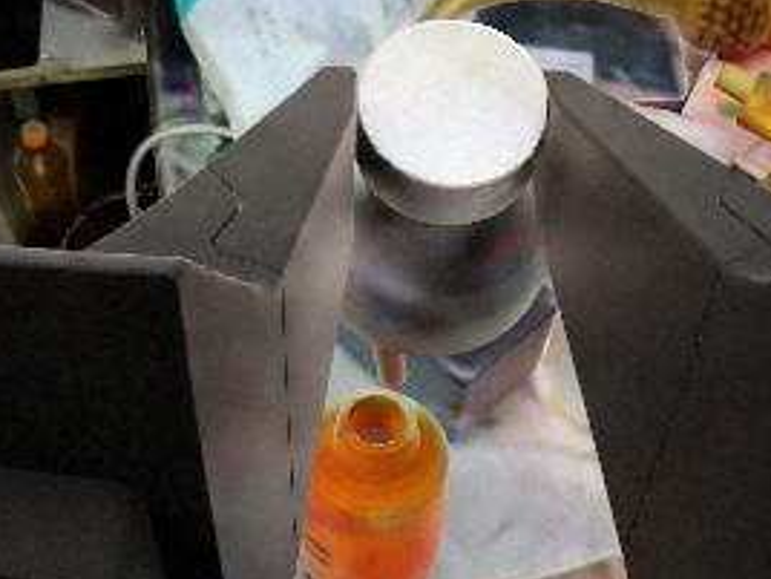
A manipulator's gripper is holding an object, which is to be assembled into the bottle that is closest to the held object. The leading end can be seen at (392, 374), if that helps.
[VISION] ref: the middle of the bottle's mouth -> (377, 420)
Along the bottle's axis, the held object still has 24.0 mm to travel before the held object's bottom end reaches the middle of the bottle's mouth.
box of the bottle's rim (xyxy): [349, 396, 405, 444]
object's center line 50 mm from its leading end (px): (403, 310)
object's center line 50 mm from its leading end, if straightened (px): (401, 244)
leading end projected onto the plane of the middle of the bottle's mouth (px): (388, 421)

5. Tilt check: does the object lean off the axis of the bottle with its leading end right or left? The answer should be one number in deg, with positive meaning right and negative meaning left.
-1.2

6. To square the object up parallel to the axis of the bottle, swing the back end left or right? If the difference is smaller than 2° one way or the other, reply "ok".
ok

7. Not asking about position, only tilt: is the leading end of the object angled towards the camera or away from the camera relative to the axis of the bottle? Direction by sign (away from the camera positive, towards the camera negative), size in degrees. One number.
16.7

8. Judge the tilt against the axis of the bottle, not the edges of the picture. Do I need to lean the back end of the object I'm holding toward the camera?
No.
